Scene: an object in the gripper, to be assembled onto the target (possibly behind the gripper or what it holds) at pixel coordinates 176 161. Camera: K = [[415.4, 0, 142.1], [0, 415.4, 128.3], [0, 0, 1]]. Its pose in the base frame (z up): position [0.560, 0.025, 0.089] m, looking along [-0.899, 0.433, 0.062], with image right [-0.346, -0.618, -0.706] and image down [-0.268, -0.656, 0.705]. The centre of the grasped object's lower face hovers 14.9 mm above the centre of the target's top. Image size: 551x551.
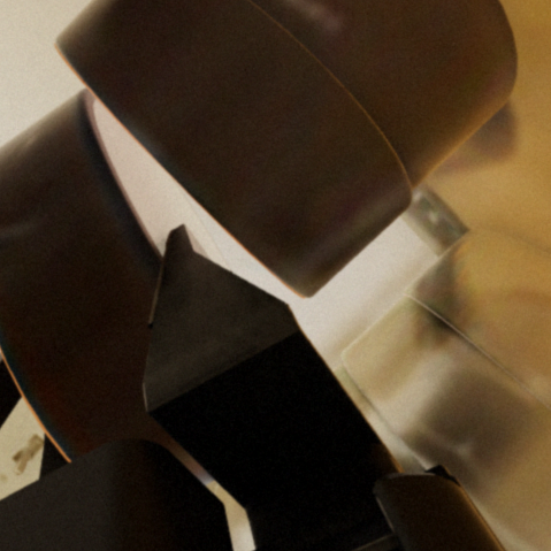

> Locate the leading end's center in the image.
[188, 232]
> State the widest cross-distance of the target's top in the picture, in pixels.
360 px
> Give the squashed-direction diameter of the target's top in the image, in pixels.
23 px
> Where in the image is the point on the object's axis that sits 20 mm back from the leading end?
[144, 260]
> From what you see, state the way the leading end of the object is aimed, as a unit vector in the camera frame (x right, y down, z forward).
[0.82, -0.56, -0.10]
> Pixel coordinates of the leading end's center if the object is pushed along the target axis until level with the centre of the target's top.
[217, 204]
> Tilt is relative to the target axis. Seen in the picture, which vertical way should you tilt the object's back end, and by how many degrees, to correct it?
Down, 11°
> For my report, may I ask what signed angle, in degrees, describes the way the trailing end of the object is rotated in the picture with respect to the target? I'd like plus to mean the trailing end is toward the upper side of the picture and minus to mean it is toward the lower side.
+11°
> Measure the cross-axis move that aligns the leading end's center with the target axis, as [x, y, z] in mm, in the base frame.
[-1.3, 23.8, 0.0]
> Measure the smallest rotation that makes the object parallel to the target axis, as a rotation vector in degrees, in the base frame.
[11, -3, 0]
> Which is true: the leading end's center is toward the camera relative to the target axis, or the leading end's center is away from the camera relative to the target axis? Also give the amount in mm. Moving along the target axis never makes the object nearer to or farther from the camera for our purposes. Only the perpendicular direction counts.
Can't tell exactly from this view: somewhere between 18.0 mm toward and 4.0 mm away. A closer look or another angle would help.
